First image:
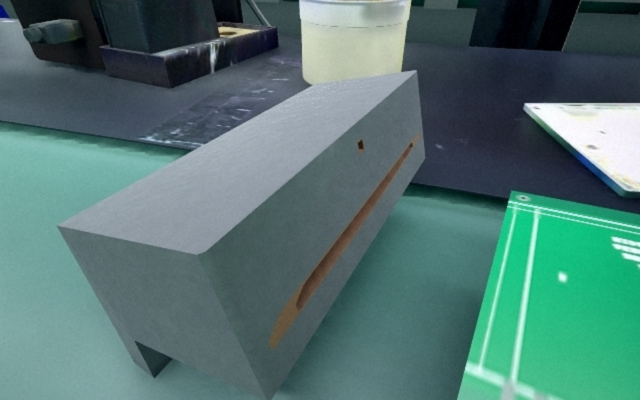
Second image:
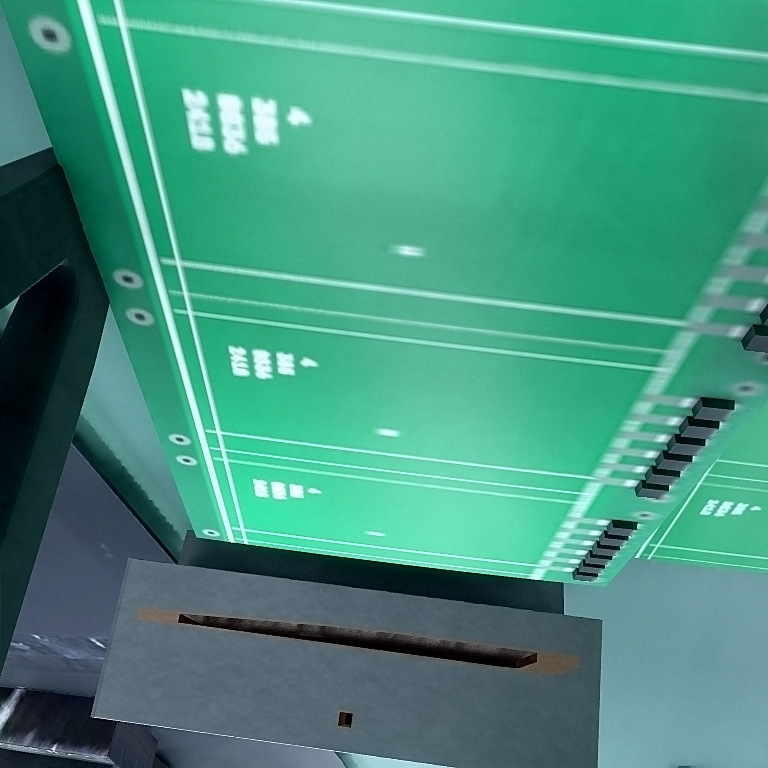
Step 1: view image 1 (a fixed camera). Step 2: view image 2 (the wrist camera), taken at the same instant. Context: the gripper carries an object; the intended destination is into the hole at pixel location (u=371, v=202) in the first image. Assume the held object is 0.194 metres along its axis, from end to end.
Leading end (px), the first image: [489, 275]
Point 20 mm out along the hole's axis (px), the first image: [444, 207]
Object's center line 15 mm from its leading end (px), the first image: [563, 297]
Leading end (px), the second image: [400, 559]
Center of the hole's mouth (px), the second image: [356, 637]
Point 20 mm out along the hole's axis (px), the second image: [353, 629]
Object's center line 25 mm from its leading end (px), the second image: [410, 508]
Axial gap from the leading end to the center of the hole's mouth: 31.3 mm
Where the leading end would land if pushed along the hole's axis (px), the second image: [398, 583]
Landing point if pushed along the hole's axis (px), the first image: [368, 256]
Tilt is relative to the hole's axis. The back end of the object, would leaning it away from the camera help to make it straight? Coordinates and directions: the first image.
No
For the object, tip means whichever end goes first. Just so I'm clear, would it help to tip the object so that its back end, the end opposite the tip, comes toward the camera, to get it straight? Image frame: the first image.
Yes
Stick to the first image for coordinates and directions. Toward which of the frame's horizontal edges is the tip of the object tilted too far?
Toward the top edge
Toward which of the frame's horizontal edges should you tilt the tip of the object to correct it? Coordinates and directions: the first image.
Toward the bottom edge
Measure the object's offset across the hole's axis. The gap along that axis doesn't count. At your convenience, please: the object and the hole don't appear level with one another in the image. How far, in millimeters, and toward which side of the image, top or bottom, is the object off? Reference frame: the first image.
Toward the bottom, 15.3 mm
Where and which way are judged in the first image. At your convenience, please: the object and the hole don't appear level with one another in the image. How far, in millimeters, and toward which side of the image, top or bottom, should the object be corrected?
Toward the top, 15.3 mm
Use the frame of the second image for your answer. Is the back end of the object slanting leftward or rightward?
It slants rightward.
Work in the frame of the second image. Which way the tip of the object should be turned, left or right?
It should be turned to the right.
